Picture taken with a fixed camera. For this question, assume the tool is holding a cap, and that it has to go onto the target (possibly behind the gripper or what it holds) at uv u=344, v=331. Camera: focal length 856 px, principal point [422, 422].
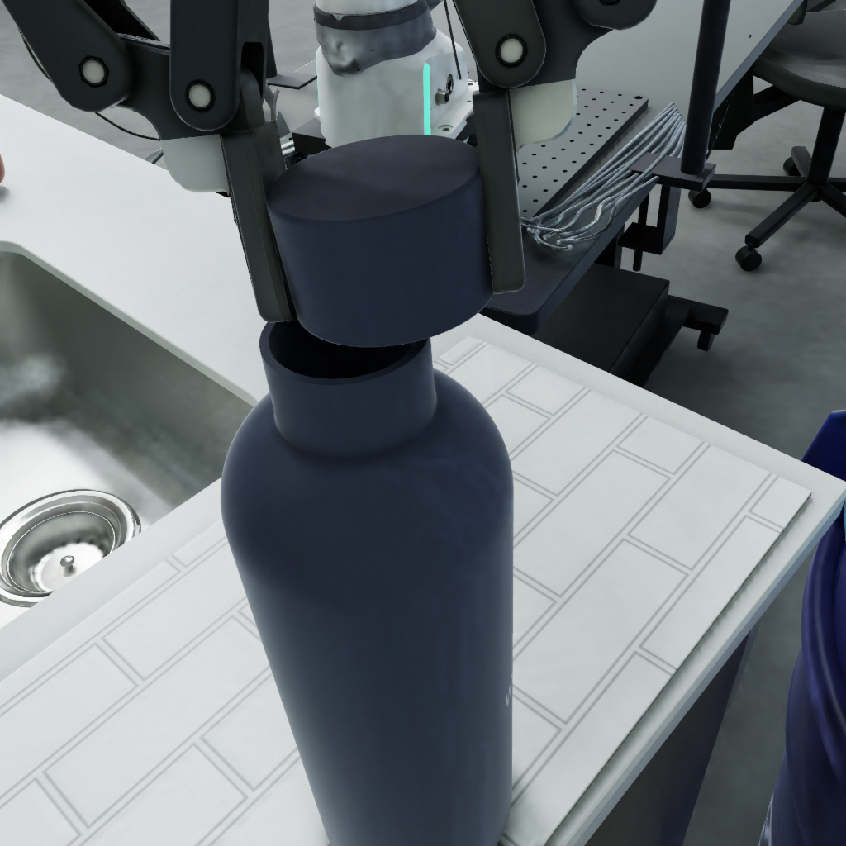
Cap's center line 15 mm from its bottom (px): [383, 227]
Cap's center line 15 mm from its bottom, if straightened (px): [389, 229]
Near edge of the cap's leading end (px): [405, 346]
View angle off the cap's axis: 61.7°
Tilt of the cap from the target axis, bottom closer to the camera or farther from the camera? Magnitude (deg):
4.5° closer
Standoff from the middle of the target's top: 7.0 mm
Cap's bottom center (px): [396, 293]
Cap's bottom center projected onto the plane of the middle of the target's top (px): [398, 320]
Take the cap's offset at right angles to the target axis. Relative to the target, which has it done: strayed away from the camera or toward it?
away
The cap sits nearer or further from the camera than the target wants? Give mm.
Further, 1.5 mm.
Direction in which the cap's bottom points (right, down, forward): [0.15, 0.78, 0.60]
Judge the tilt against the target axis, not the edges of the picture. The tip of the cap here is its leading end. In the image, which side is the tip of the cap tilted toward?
Right
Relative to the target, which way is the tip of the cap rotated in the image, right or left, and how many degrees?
Right, 4.1 degrees
